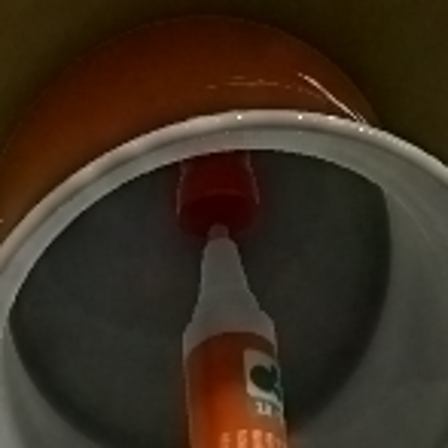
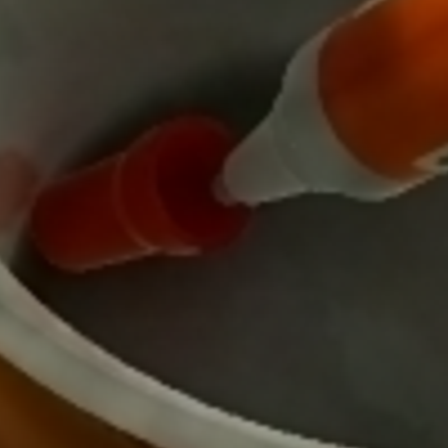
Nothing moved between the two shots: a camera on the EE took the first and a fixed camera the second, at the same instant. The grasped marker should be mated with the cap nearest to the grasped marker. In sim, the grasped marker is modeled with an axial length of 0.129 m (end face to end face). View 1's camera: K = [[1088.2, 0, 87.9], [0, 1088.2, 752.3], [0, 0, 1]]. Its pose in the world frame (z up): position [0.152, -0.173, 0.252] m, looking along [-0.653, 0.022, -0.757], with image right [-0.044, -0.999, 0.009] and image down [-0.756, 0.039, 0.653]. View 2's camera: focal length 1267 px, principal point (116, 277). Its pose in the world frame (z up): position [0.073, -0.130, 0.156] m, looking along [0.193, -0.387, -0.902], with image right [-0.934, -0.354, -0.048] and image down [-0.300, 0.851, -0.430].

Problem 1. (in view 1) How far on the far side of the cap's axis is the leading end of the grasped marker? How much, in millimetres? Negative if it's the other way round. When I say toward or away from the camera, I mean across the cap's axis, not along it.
+2.3
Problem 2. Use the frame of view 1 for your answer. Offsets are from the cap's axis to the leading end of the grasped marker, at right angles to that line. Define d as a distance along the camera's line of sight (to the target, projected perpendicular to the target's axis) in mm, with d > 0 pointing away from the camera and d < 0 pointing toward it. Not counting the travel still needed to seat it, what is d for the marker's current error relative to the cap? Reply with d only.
2.3
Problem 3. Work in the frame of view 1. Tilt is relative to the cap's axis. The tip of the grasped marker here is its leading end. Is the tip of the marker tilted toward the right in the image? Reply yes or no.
no
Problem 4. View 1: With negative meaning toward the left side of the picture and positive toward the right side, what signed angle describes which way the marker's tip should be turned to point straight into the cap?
+2°
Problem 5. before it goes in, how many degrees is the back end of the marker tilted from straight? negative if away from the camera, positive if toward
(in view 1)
+10°
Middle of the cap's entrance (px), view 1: (218, 216)
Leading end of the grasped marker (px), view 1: (217, 228)
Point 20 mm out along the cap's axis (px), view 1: (224, 315)
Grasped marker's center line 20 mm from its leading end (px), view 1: (226, 315)
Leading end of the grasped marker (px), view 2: (222, 190)
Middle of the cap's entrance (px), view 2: (202, 181)
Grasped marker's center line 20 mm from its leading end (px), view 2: (326, 132)
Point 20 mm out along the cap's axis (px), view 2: (328, 142)
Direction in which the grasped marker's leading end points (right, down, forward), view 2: [-0.43, 0.23, 0.87]
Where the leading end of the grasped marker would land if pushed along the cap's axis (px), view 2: (217, 192)
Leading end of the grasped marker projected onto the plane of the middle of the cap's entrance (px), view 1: (217, 224)
